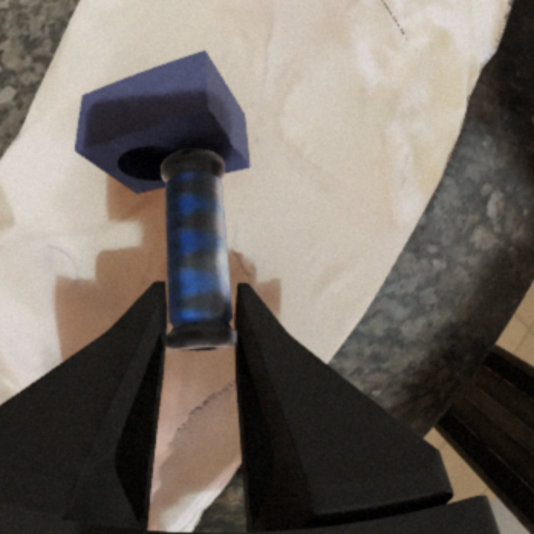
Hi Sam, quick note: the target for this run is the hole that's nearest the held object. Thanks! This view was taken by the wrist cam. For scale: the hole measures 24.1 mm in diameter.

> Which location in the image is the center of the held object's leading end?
(192, 163)
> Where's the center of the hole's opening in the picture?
(153, 164)
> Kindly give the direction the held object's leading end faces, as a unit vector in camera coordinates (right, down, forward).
[-0.07, -0.93, 0.35]
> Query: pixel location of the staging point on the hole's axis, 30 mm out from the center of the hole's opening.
(152, 250)
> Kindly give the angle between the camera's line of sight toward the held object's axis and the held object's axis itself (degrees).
60 degrees
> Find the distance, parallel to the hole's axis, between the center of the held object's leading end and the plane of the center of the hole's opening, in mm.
2.8 mm
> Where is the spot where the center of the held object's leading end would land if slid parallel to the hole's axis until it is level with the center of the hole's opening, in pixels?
(192, 156)
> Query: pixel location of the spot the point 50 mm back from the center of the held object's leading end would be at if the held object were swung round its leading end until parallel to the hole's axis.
(198, 320)
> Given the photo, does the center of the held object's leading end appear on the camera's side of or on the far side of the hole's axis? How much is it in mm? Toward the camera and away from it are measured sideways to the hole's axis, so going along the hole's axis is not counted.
camera's side, 5.4 mm
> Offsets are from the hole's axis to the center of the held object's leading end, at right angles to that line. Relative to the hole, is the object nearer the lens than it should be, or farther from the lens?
Nearer
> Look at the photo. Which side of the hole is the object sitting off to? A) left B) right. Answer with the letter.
B
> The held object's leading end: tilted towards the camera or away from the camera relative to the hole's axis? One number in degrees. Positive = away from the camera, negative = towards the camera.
+1
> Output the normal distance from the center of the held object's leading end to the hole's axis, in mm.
14.2 mm
